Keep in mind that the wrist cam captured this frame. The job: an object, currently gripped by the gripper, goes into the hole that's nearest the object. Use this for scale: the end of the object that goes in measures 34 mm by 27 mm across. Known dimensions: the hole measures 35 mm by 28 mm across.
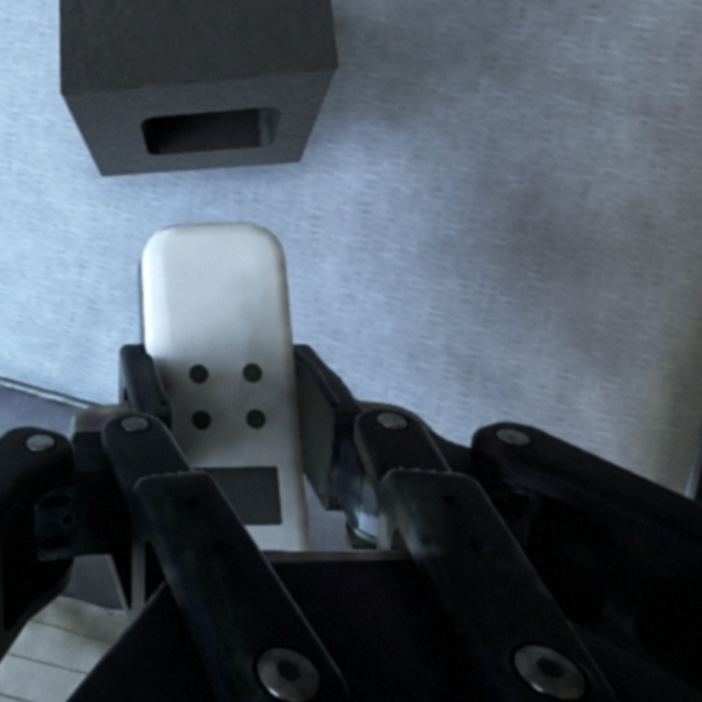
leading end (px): [204, 232]
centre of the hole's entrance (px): [209, 133]
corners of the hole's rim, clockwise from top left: [138, 118], [283, 105], [272, 146], [148, 155]
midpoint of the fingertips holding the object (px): [212, 379]
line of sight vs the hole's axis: 68.5 degrees
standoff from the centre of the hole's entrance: 27.5 mm
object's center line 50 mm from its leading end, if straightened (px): [216, 435]
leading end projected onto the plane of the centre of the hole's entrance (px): [198, 131]
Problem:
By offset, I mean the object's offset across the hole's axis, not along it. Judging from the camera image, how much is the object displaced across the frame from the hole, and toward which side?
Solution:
2.8 mm toward the left
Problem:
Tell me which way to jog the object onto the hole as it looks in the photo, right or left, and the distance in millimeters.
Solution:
Right, 2.8 millimeters
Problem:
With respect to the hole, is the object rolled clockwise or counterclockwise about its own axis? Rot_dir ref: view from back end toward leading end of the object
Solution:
clockwise
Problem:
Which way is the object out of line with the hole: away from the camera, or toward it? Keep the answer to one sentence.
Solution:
It is out of line toward the camera.
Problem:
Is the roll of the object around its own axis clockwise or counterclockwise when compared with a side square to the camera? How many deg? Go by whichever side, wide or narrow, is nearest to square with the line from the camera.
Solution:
clockwise, 10.8 degrees
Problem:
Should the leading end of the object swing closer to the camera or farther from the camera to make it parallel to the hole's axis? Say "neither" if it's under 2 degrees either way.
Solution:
neither
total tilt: 0.9 degrees
